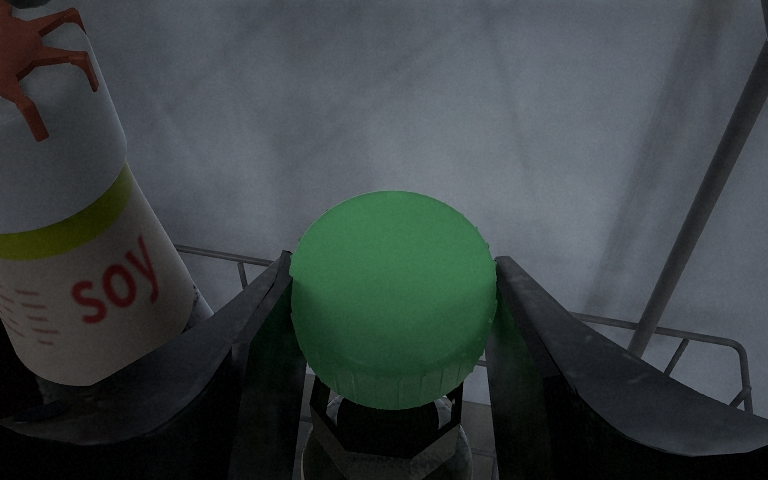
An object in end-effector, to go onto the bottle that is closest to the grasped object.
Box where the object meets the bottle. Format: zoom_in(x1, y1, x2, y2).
zoom_in(150, 120, 510, 480)
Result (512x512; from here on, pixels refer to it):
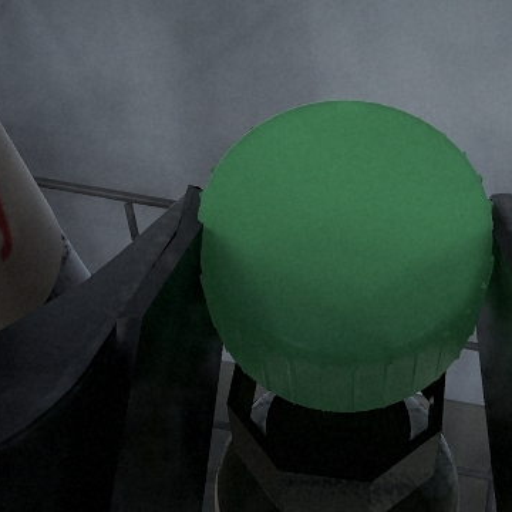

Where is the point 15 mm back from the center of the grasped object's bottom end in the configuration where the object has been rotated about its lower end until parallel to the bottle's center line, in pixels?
(344, 212)

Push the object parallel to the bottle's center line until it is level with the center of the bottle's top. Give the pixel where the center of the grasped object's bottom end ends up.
(344, 325)

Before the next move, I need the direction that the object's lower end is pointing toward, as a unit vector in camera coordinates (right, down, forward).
[0.01, 0.51, 0.86]

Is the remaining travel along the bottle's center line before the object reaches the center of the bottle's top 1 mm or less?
no

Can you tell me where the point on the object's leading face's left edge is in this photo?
(206, 280)

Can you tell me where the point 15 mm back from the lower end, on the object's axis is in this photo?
(344, 229)

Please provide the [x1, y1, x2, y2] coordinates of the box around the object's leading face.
[207, 163, 482, 414]

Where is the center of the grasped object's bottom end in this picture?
(344, 280)

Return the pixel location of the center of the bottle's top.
(340, 376)

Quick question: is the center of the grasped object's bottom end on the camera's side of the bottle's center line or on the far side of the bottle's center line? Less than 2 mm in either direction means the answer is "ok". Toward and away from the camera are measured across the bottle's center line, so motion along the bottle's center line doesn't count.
far side

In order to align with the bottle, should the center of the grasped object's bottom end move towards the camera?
yes

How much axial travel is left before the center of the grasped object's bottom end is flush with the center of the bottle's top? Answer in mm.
11.4 mm

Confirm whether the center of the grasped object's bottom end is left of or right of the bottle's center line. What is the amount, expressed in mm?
right, 0.5 mm

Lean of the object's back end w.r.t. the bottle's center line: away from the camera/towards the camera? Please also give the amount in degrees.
towards, 9°

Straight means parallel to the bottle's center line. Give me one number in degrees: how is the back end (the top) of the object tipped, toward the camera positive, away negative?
+9°
